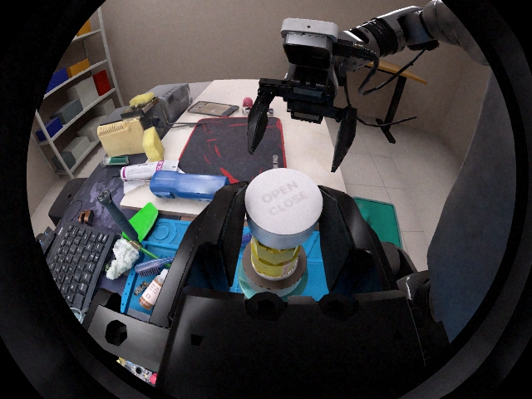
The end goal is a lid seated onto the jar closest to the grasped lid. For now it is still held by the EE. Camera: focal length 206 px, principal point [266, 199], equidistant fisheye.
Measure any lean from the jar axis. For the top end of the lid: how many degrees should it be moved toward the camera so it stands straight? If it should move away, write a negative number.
-9°

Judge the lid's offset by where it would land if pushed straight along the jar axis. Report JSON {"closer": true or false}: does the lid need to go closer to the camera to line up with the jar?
{"closer": false}

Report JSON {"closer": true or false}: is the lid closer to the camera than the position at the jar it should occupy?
{"closer": true}

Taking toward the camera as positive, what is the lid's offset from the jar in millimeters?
4 mm

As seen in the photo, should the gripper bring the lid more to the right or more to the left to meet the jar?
It should bring it more to the left.

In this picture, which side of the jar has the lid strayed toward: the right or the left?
It has strayed toward the right.

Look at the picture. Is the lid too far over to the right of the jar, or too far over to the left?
right
